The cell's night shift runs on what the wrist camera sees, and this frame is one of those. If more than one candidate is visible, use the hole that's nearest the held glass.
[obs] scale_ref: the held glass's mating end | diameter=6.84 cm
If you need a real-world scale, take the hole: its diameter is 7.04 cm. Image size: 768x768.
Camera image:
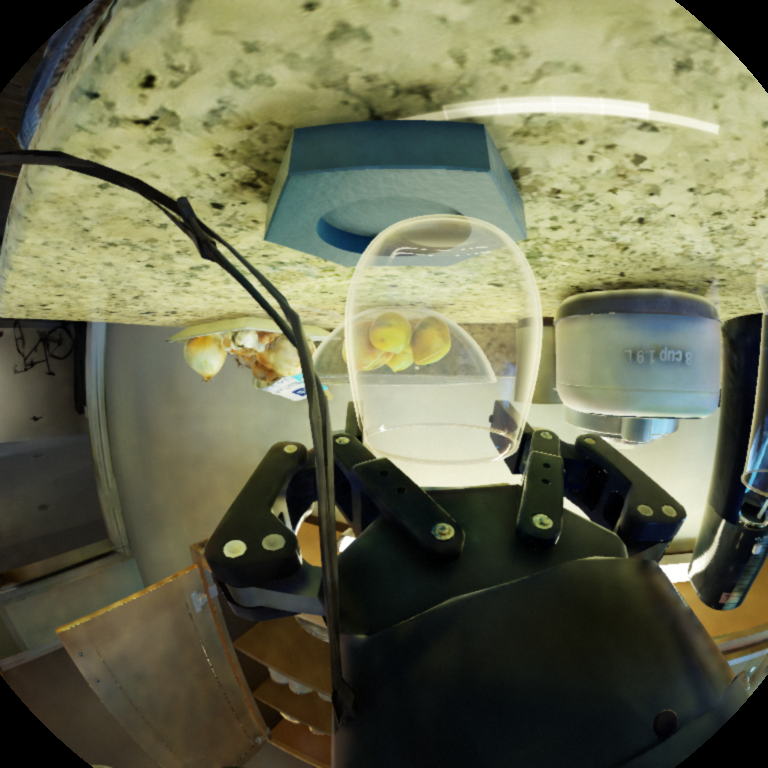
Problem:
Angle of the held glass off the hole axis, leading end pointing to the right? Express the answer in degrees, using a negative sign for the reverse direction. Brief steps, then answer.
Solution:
Leading end at (443, 234)
50 mm back along its center line: (443, 346)
If it were straight, that would be at (444, 346)
The difference has a component of 0.8 px to the left
At about 2.36 px/mm, that's 0.8 / 2.36 = 0.3 mm
Its rear end leans asin(0.3 / 50) = 0° that way
Final answer: 0
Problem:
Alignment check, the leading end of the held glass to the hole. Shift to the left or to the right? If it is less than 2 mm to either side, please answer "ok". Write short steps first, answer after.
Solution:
Leading end at (443, 234), hole at (393, 232)
Gap along the axis ≈ 2.8 mm
Pushed straight in, it lands at (442, 228)
Its miss has a component of 49.0 px to the right
Scale that way ≈ 2.23 px/mm
Offset = 49.0 / 2.23 = 22.0 mm
Final answer: left
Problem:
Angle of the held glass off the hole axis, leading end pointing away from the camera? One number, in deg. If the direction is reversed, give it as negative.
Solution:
-2
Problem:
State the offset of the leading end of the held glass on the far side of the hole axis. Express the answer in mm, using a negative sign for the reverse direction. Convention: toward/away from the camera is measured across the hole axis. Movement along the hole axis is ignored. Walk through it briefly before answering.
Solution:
Leading end at (443, 234), hole at (393, 232)
Gap along the axis ≈ 2.8 mm
Pushed straight in, it lands at (442, 228)
Its miss has a component of 4.0 px nearer to the camera
Scale that way ≈ 0.85 px/mm
Offset = 4.0 / 0.85 = 4.7 mm
Final answer: -4.7
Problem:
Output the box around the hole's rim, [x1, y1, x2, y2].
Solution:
[316, 196, 471, 256]
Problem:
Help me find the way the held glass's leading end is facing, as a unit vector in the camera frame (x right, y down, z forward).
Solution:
[0.01, -1.00, -0.09]
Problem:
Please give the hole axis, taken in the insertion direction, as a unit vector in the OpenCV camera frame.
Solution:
[0.01, -1.00, -0.06]
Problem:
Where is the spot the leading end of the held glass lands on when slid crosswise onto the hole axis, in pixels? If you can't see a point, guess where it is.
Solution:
(393, 238)
